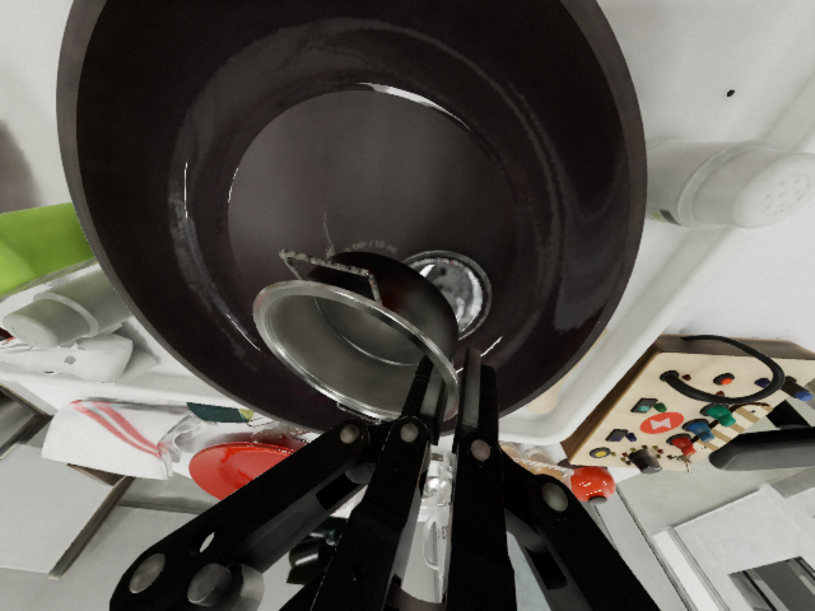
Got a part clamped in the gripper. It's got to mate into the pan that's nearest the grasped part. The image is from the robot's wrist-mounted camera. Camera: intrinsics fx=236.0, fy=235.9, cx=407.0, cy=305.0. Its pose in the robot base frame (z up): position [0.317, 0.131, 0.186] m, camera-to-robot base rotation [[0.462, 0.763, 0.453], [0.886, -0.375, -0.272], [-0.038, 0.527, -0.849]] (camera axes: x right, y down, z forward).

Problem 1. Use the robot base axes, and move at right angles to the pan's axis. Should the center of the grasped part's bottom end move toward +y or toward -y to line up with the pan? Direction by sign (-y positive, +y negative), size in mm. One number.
16.0
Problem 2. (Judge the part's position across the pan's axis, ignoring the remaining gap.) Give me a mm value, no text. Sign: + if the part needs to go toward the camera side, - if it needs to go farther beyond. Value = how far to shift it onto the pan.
-7.4
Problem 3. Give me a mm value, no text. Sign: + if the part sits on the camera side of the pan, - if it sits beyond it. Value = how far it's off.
7.4
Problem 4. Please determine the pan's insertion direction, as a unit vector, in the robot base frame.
[0.00, 0.00, -1.00]
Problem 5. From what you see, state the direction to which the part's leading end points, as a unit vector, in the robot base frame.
[-0.04, 0.36, -0.93]
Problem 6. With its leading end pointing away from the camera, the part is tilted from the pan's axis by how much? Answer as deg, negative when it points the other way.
-17
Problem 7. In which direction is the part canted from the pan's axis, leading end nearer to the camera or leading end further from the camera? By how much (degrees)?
17 degrees nearer
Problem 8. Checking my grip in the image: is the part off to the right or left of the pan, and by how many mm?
Right, 15.4 mm
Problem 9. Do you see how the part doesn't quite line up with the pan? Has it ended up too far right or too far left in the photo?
It's ended up too far right.
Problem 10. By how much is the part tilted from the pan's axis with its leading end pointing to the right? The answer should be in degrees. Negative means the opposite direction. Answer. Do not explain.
12
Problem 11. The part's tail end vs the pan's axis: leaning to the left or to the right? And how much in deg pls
12 degrees left
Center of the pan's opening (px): (359,305)
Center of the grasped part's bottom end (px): (382,317)
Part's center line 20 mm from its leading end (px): (367,344)
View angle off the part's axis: 53 degrees
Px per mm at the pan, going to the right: 1.6
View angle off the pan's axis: 34 degrees
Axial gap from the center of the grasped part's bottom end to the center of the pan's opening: 15.2 mm
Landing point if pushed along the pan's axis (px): (385,303)
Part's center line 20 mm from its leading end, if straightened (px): (377,340)
